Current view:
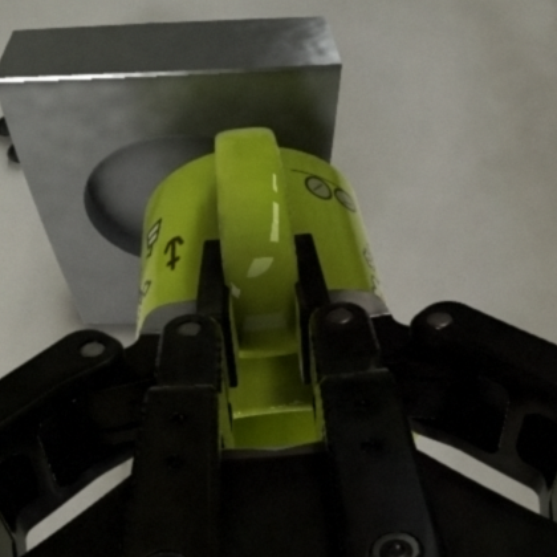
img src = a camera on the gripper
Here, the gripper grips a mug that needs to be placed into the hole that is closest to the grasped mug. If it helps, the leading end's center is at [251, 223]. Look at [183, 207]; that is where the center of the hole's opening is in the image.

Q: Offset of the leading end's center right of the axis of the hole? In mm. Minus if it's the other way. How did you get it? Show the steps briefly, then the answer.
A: Leading end at [251, 223], hole at [183, 207]
Gap along the axis ≈ 18.8 mm
Pushed straight in, it lands at [248, 188]
Its miss has a component of 65.6 px right
Scale that way ≈ 2.4 px/mm
Offset = 65.6 / 2.4 = 27.3 mm
Answer: 27.3
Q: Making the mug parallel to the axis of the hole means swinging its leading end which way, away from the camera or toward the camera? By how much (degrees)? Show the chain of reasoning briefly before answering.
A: Leading end at [251, 223]
50 mm back along its center line: [263, 334]
If it were straight, that would be at [262, 336]
The difference has a component of 1.7 px toward the camera
At about 1.35 px/mm, that's 1.7 / 1.35 = 1.3 mm
Its tail end leans asin(1.3 / 50) = 1° that way, so its leading end points away from the camera
Answer: Toward, 1°
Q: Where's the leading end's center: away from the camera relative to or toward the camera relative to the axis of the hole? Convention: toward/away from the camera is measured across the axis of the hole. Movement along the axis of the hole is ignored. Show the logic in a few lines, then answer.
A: Leading end at [251, 223], hole at [183, 207]
Gap along the axis ≈ 18.8 mm
Pushed straight in, it lands at [248, 188]
Its miss has a component of 17.3 px toward the camera
Scale that way ≈ 1.57 px/mm
Offset = 17.3 / 1.57 = 11.0 mm
Answer: Toward
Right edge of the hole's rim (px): [283, 203]
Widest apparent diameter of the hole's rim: 199 px
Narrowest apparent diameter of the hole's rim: 129 px
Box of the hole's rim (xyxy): [83, 134, 282, 264]
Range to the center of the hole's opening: 25.4 cm
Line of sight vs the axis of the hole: 50°
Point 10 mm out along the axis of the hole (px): [183, 226]
